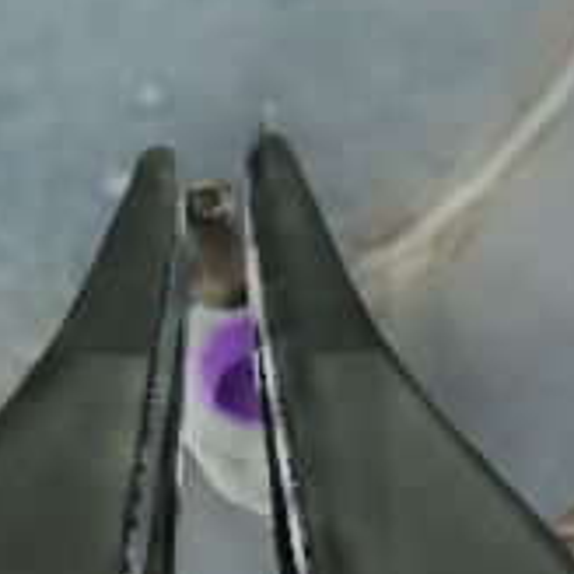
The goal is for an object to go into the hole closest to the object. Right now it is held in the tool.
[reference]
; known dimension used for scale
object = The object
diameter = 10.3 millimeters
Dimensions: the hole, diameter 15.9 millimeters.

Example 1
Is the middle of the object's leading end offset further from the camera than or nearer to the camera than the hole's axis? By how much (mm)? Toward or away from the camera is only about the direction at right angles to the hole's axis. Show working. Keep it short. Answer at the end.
Leading end at (231, 282), hole at (258, 368)
Gap along the axis ≈ 11.9 mm
Pushed straight in, it lands at (242, 318)
Its miss has a component of 52.0 px further from the camera
Scale that way ≈ 6.29 px/mm
Offset = 52.0 / 6.29 = 8.3 mm
Answer: 8.3 mm further
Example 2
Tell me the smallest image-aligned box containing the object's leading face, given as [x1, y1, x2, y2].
[193, 250, 269, 316]
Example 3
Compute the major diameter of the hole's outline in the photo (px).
117
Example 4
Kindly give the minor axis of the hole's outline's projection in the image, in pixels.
101
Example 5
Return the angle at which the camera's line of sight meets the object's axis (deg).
28
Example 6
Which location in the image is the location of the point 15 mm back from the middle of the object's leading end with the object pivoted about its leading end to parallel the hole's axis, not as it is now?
(214, 228)
